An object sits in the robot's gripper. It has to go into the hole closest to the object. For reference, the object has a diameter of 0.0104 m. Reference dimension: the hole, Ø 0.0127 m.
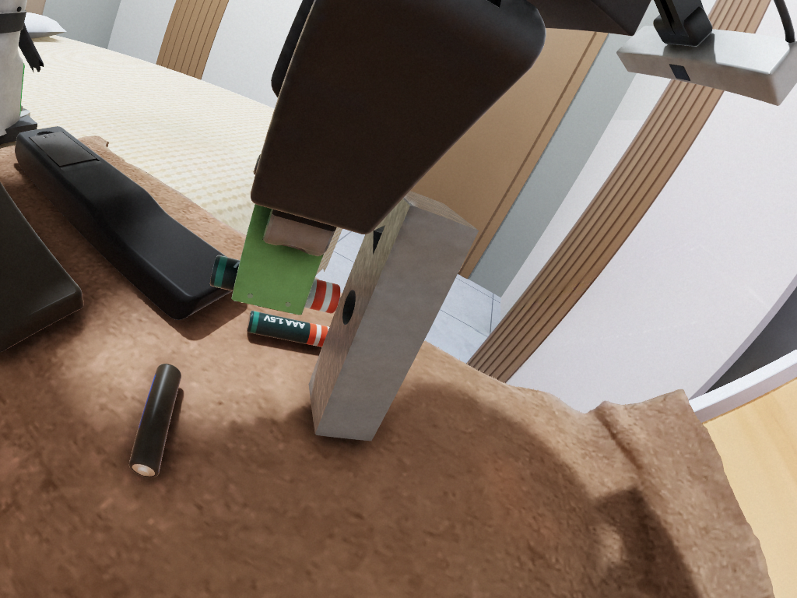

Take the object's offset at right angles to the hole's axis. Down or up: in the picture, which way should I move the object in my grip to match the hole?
down
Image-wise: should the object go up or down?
Down
